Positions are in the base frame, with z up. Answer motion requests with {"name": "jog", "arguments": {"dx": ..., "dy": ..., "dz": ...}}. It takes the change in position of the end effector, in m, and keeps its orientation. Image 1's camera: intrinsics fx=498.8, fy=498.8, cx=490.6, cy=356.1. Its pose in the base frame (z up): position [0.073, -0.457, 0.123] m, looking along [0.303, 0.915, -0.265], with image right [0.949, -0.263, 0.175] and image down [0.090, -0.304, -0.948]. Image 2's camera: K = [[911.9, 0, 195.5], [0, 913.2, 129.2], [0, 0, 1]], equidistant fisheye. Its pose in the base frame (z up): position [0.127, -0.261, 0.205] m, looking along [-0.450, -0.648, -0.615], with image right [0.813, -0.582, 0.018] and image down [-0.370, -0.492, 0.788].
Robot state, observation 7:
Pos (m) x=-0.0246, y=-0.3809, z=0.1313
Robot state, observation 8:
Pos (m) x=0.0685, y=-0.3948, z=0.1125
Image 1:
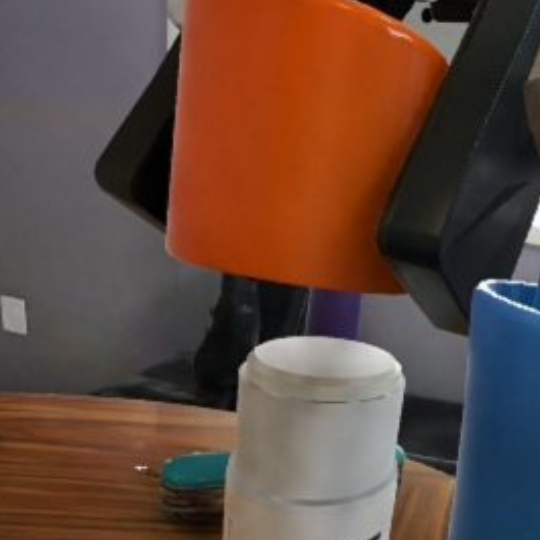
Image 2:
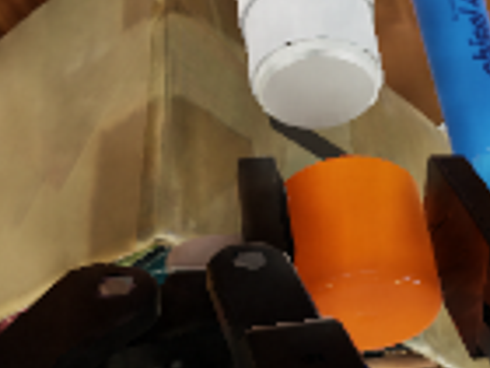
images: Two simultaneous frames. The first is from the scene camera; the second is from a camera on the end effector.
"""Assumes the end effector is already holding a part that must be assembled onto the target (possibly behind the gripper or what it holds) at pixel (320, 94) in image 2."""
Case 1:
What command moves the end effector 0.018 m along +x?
{"name": "jog", "arguments": {"dx": 0.0180, "dy": 0.0000, "dz": 0.0000}}

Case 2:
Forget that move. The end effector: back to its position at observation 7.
{"name": "jog", "arguments": {"dx": -0.0931, "dy": 0.0139, "dz": 0.0188}}
